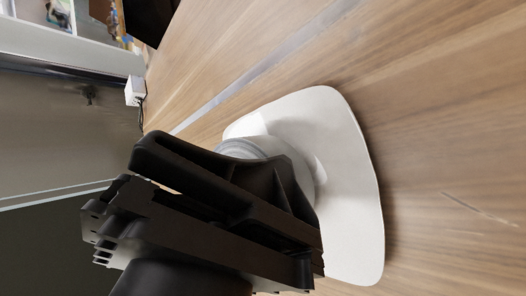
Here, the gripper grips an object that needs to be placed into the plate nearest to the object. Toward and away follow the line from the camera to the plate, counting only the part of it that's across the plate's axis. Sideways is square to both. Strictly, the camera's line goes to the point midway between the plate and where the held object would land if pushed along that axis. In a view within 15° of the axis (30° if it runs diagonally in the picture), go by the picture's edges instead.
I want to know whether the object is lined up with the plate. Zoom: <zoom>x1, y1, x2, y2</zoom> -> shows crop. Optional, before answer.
<zoom>150, 6, 440, 296</zoom>
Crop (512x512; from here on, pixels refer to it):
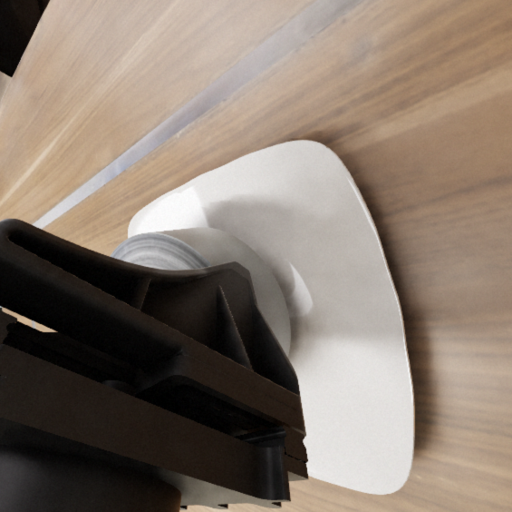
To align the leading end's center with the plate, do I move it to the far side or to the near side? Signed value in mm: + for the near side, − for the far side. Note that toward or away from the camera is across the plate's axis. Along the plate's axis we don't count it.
+18
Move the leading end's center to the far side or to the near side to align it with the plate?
Near side
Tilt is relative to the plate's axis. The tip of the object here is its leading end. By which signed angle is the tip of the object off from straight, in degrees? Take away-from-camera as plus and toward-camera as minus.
+2°
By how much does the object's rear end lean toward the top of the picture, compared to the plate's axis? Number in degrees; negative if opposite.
-3
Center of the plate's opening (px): [227, 312]
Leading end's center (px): [205, 314]
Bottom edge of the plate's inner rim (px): [291, 460]
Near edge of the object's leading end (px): [277, 281]
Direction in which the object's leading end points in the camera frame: [0.61, -0.13, 0.78]
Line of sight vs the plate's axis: 40°
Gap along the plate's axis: 5 mm
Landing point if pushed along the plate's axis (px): [209, 312]
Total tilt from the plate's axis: 4°
